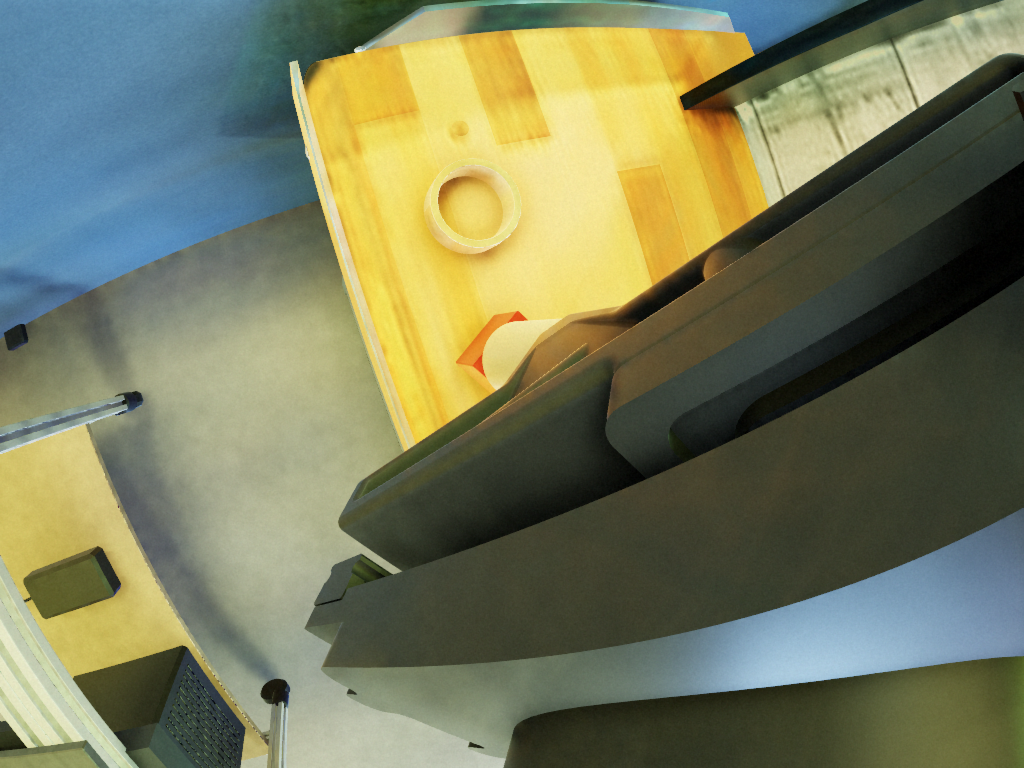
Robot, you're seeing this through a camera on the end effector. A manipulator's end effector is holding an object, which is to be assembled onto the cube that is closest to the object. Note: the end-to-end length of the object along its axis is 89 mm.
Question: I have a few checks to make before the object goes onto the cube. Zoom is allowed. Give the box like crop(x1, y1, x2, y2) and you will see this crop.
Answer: crop(410, 270, 630, 490)
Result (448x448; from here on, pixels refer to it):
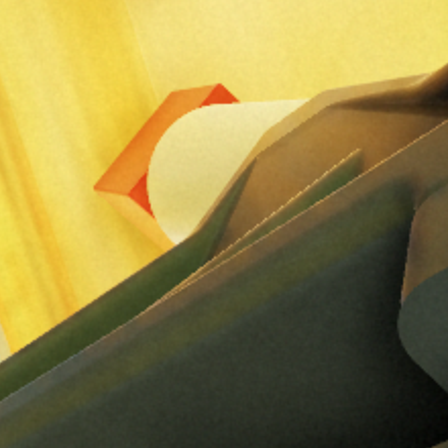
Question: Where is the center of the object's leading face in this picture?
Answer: (219, 181)
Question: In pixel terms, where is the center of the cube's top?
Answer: (229, 187)
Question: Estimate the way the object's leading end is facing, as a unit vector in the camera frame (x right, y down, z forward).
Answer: [-0.34, -0.09, 0.94]
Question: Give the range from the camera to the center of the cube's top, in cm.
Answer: 19.4 cm
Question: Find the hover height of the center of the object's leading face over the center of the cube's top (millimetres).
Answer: 2 mm
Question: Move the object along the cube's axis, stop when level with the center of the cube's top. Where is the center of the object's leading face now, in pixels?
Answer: (215, 181)
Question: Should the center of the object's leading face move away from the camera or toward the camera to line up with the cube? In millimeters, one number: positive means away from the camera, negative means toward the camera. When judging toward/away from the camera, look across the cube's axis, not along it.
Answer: 3
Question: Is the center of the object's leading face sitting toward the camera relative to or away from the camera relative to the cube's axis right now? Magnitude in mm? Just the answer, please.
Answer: Toward, 3 mm
